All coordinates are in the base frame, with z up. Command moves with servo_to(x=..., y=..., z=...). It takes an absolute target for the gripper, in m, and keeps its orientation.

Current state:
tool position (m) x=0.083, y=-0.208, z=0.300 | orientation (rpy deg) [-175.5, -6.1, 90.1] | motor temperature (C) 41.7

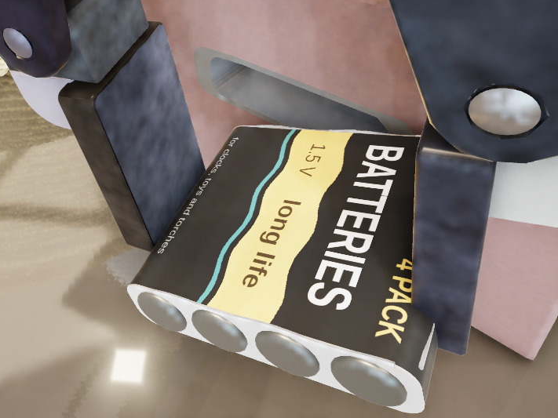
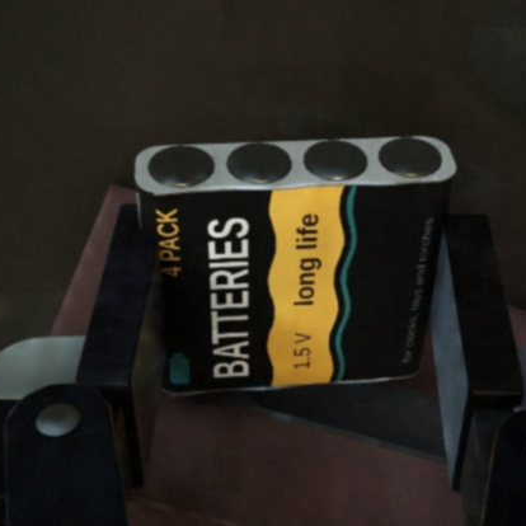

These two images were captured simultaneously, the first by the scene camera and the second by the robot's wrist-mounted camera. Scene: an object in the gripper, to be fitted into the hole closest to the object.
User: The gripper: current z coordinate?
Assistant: 0.300 m
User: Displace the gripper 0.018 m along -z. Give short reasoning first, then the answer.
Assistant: Now at x=0.083, y=-0.208, z=0.300
Move by x=0.000, y=0.000, z=-0.018
x: 0.083 + 0.000 = 0.083
y: -0.208 + 0.000 = -0.208
z: 0.300 - 0.018 = 0.282
=> servo_to(x=0.083, y=-0.208, z=0.282)
